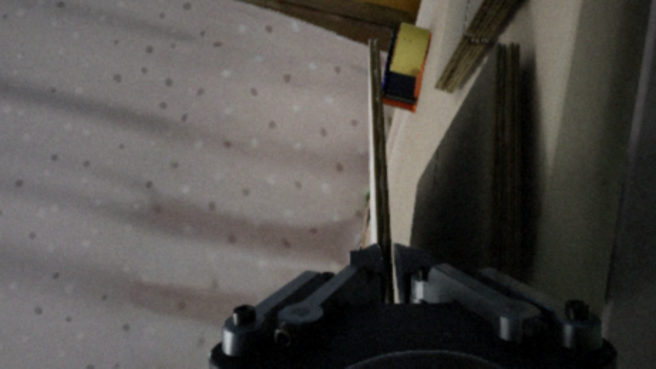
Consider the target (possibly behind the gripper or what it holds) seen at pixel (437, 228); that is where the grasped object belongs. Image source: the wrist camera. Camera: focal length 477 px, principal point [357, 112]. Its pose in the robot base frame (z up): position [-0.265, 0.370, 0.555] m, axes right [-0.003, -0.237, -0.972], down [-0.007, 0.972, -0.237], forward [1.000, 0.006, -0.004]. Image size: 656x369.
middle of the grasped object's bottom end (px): [383, 241]
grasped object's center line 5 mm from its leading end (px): [375, 241]
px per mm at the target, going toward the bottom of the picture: 1.4
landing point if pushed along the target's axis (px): [435, 254]
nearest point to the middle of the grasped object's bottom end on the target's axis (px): [386, 215]
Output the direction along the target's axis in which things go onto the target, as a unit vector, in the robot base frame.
[0.00, 0.00, -1.00]
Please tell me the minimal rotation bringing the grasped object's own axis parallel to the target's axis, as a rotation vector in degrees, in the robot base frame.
[15, -1, 0]
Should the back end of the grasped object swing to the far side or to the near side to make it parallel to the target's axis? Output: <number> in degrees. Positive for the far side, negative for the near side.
-4
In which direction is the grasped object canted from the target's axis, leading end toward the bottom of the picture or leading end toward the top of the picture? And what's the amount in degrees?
up, 14°
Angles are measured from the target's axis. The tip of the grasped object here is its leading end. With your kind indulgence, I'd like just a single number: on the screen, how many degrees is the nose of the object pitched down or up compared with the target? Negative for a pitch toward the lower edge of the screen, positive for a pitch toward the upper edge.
+14°
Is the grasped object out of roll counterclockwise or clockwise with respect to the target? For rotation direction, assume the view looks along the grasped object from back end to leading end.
counterclockwise
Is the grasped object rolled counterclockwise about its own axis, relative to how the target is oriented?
yes
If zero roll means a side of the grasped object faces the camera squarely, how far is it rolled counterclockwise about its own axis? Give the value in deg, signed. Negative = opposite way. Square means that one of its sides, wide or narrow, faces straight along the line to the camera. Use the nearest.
22
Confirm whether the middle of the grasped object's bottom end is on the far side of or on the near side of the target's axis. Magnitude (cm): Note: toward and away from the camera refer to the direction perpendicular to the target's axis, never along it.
Hard to tell from this view: probably between 1.90 cm to the near side and 0.00 cm. A closer look or another angle would help.
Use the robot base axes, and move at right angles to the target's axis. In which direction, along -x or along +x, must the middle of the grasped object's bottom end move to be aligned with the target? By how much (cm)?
Hard to tell from this view: probably between 0.50 cm +x and 1.90 cm +x. A closer look or another angle would help.
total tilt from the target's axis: 15°
